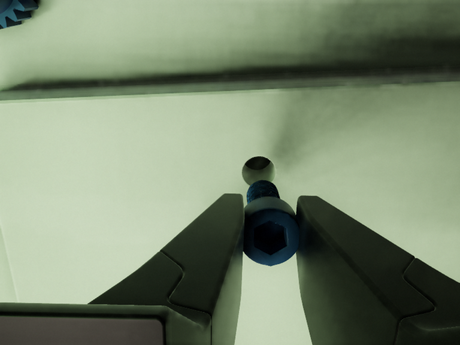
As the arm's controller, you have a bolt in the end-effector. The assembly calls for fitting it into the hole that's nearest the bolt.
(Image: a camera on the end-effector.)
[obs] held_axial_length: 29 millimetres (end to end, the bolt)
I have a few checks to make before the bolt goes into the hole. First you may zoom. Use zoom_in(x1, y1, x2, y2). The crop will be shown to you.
zoom_in(170, 150, 340, 320)
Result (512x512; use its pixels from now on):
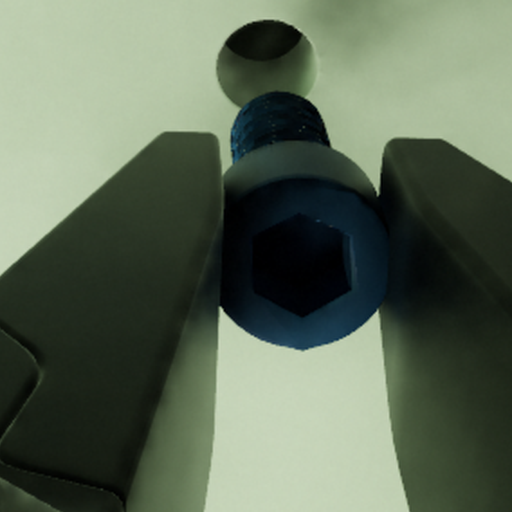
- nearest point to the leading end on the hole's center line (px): (272, 109)
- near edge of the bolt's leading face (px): (272, 89)
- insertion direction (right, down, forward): [0.01, -0.35, 0.94]
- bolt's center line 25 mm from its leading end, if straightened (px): (295, 274)
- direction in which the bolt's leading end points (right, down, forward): [0.01, -0.27, 0.96]
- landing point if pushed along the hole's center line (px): (272, 92)
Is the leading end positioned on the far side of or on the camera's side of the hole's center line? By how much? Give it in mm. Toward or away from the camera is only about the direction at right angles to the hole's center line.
far side, 2 mm
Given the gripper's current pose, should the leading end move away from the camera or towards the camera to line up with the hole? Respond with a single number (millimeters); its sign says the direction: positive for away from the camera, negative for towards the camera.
-2
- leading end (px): (278, 135)
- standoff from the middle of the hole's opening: 10 mm
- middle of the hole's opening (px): (267, 67)
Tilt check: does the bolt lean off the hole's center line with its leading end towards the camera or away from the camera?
away
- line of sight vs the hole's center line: 21 degrees
